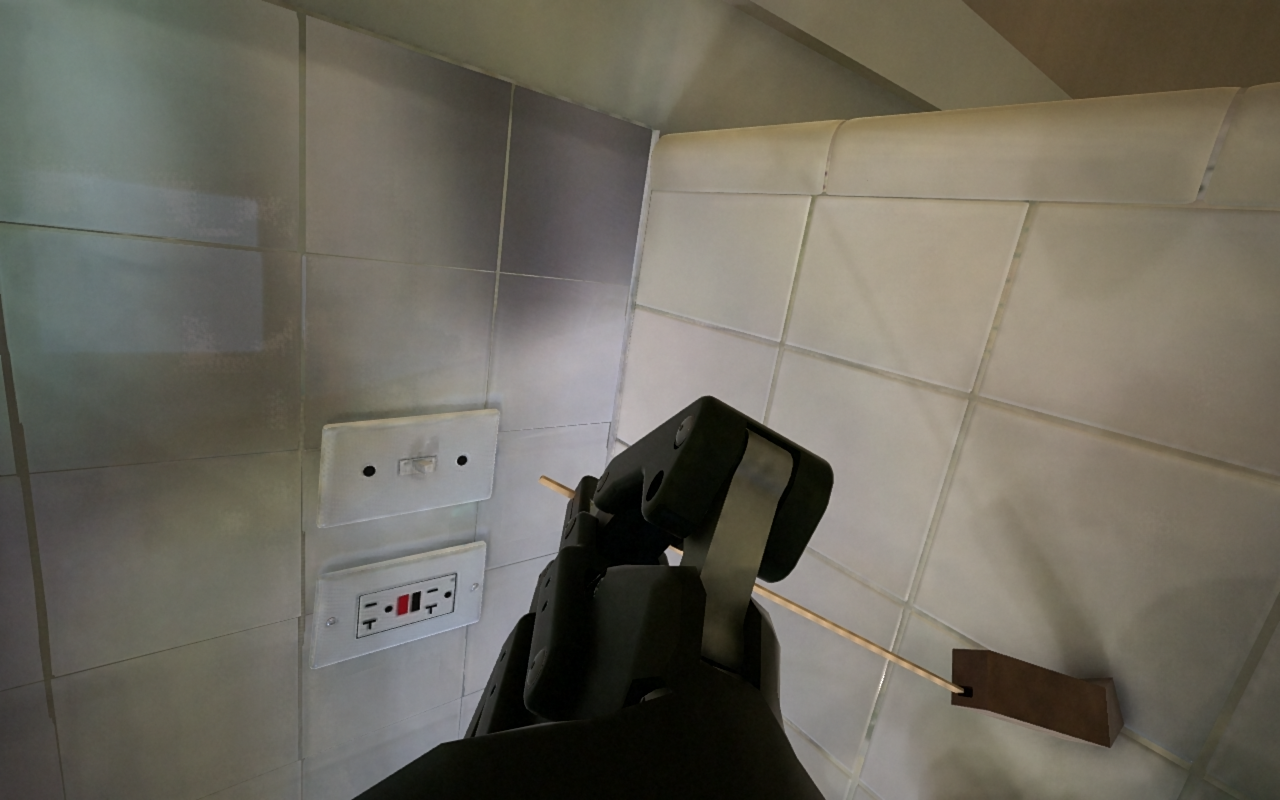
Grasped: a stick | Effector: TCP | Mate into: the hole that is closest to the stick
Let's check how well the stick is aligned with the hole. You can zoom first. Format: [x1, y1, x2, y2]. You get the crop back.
[890, 610, 1000, 720]
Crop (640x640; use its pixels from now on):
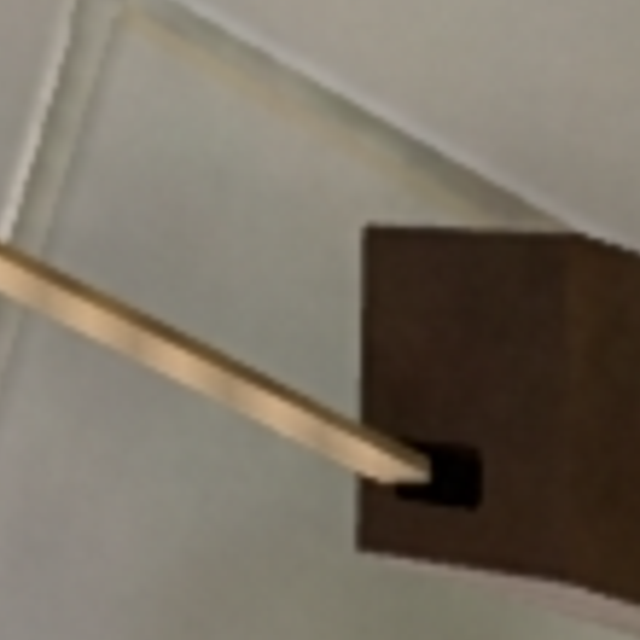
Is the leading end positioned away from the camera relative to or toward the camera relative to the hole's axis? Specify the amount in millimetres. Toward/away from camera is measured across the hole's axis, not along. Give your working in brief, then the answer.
Leading end at (404, 470), hole at (437, 473)
Gap along the axis ≈ 2.5 mm
Pushed straight in, it lands at (437, 481)
Its miss has a component of 0.8 px toward the camera
Scale that way ≈ 12.27 px/mm
Offset = 0.8 / 12.27 = 0.1 mm
Answer: toward, 0.1 mm
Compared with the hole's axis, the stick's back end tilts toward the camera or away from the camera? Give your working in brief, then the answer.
Leading end at (404, 470)
20 mm back along its center line: (167, 350)
If it were straight, that would be at (140, 388)
The difference has a component of 19.4 px toward the camera
At about 11.15 px/mm, that's 19.4 / 11.15 = 1.7 mm
Its back end leans asin(1.7 / 20) = 5° that way, so its leading end points away from the camera
Answer: toward
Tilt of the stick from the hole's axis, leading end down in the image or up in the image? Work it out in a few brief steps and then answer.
Leading end at (404, 470)
20 mm back along its center line: (167, 350)
If it were straight, that would be at (140, 388)
The difference has a component of 44.7 px up in the image
At about 16.55 px/mm, that's 44.7 / 16.55 = 2.7 mm
Its back end leans asin(2.7 / 20) = 8° that way, so its leading end points down in the image
Answer: down
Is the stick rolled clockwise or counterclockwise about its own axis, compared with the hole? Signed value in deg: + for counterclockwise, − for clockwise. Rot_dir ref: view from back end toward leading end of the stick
8
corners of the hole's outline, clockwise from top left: (394, 436), (481, 446), (481, 511), (393, 499)
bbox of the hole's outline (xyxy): [393, 436, 481, 511]
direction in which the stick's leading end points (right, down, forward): [0.86, 0.48, 0.18]
